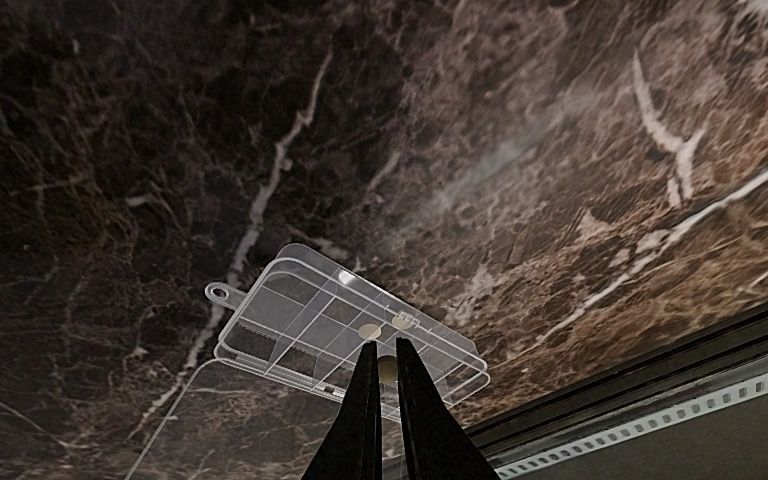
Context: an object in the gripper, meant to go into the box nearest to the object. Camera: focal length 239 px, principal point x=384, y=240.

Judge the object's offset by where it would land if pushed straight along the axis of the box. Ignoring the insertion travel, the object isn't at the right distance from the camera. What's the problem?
It's too close to the camera.
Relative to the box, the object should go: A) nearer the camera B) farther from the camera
B
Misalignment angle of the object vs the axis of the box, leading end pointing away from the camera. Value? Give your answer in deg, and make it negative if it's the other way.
12
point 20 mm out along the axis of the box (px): x=389, y=398
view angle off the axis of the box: 55 degrees
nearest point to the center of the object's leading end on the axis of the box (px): x=387, y=370
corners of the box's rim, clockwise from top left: x=345, y=359, x=386, y=322, x=427, y=344, x=385, y=376
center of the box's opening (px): x=385, y=352
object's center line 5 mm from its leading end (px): x=387, y=373
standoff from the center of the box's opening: 9 mm
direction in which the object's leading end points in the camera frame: [-0.04, -0.30, 0.95]
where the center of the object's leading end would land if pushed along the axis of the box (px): x=385, y=345
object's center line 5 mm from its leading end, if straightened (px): x=387, y=375
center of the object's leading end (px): x=387, y=363
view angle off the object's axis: 45 degrees
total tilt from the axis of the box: 12 degrees
